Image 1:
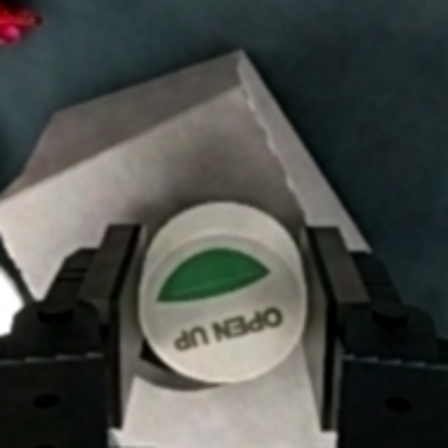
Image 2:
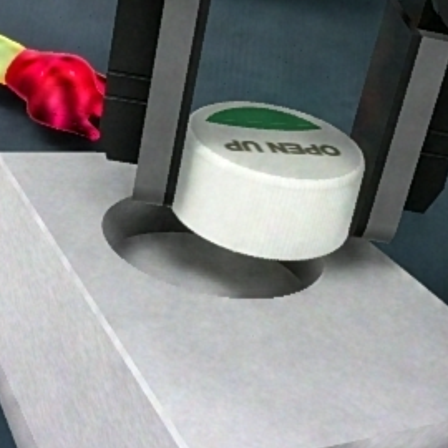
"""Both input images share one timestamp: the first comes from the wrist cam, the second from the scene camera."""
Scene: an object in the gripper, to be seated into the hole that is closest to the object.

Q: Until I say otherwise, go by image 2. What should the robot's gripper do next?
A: Swing the object's back end 4.3° away from the camera, pivoting on its leading end. Move the object 0.006 m left and 0.008 m towards the camera. Then push it straight in.
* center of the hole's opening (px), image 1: (187, 307)
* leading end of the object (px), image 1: (222, 277)
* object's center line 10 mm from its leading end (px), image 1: (222, 299)
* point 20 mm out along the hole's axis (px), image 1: (183, 350)
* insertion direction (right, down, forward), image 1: [-0.01, -0.19, 0.98]
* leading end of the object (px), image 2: (259, 210)
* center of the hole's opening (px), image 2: (214, 238)
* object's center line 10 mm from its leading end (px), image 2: (271, 158)
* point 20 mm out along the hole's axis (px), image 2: (240, 126)
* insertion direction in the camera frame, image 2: [-0.22, 0.93, 0.28]
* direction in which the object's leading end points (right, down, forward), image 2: [-0.22, 0.91, 0.35]
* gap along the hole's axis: 0.003 m
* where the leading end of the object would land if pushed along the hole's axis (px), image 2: (255, 226)
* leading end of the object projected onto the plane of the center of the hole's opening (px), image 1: (222, 272)
